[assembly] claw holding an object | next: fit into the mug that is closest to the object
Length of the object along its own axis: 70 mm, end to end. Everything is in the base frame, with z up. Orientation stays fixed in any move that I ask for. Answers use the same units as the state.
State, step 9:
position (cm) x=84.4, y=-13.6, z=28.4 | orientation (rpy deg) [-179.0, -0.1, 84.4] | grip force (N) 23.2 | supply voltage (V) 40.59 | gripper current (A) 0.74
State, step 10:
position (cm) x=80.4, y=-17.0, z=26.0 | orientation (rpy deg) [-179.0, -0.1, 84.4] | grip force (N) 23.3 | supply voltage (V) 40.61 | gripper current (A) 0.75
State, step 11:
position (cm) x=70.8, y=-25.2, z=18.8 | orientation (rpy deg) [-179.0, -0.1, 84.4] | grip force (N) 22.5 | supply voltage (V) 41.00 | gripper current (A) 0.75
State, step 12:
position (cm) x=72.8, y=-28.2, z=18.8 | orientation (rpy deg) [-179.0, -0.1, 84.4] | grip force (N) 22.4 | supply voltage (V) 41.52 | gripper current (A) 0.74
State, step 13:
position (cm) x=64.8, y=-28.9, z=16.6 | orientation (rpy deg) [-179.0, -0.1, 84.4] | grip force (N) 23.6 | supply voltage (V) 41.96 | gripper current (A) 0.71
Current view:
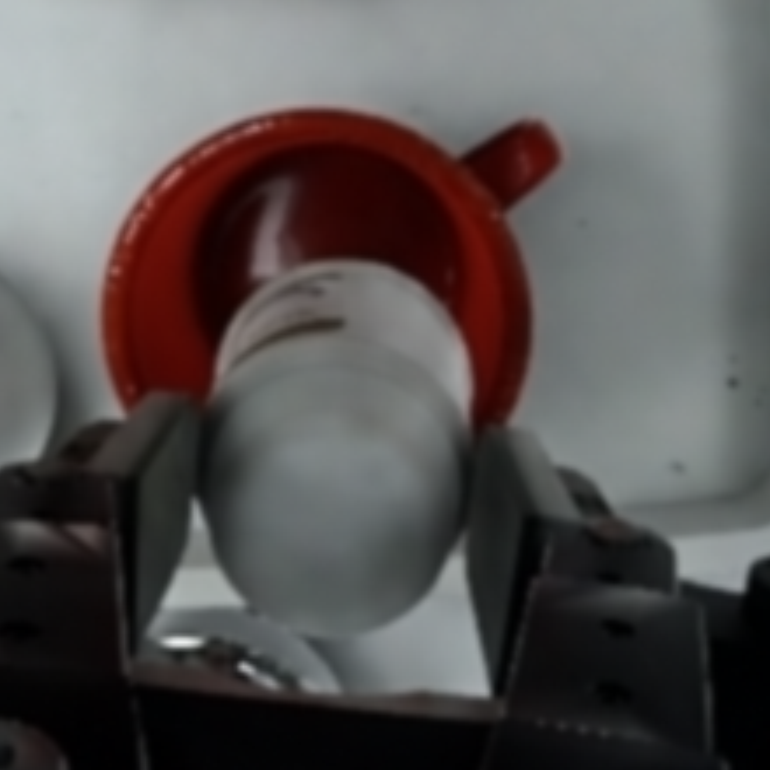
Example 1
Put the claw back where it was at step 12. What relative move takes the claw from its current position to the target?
x=8.0, y=0.7, z=2.2
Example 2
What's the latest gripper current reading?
0.71 A
